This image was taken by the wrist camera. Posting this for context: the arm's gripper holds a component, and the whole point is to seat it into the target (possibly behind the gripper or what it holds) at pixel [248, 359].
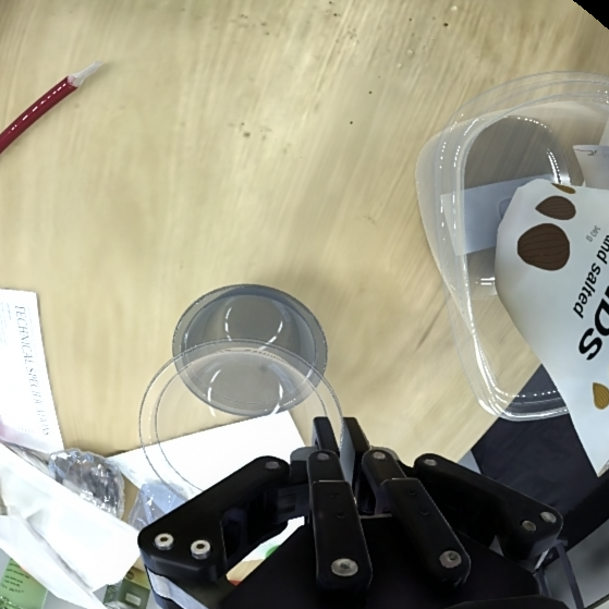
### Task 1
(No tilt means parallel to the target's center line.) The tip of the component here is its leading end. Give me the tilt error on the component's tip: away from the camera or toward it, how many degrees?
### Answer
Away from the camera, 14.6°
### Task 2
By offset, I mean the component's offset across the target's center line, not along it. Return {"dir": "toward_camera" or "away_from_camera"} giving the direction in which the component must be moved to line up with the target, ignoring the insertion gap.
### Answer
{"dir": "toward_camera"}
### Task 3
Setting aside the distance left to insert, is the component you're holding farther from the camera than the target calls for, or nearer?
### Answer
Farther
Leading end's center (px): [246, 394]
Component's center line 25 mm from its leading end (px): [243, 413]
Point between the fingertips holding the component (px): [330, 434]
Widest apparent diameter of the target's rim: 138 px
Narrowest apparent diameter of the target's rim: 114 px
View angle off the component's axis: 24.7°
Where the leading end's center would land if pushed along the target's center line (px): [249, 374]
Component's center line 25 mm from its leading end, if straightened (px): [242, 423]
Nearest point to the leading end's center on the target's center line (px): [245, 378]
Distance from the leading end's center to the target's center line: 12 mm
